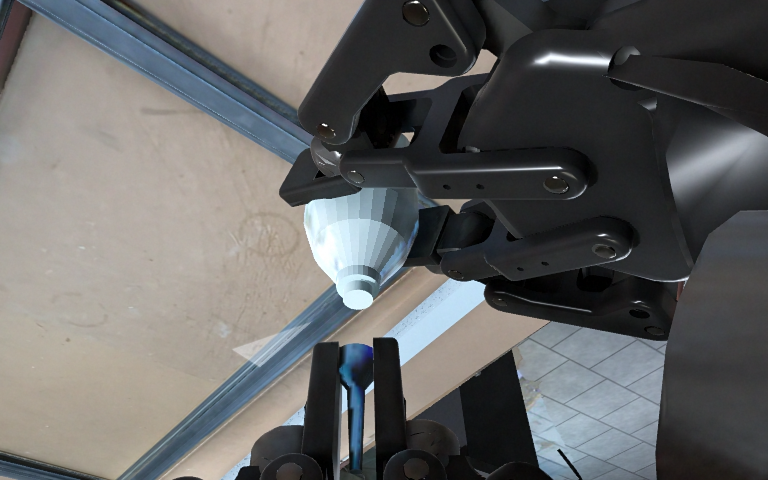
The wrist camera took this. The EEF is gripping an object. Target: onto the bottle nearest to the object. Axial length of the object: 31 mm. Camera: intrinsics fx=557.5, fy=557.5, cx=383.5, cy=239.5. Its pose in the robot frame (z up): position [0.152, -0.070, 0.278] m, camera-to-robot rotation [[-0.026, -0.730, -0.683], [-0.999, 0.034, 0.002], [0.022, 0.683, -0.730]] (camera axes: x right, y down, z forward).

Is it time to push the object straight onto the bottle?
Not yet. Move the object 1.9 mm nearer to the camera. Then push it straight on.

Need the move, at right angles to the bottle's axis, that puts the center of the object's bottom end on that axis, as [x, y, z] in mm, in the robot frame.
[1.9, -0.4, 0.0]

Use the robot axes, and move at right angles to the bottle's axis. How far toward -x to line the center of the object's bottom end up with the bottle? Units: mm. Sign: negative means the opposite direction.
-1.9

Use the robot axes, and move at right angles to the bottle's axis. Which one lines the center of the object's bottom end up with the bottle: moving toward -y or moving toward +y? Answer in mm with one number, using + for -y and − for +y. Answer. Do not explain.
0.4

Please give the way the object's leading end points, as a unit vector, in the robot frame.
[0.02, 0.00, -1.00]

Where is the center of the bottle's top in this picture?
(357, 299)

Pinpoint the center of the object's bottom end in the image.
(356, 357)

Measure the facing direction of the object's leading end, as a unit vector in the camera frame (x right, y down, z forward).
[-0.02, -0.70, 0.72]

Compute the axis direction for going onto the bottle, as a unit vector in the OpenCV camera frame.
[-0.02, -0.68, 0.73]

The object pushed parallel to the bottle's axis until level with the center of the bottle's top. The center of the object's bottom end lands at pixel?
(357, 304)

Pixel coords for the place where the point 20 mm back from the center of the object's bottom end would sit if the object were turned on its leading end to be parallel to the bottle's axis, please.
(354, 424)
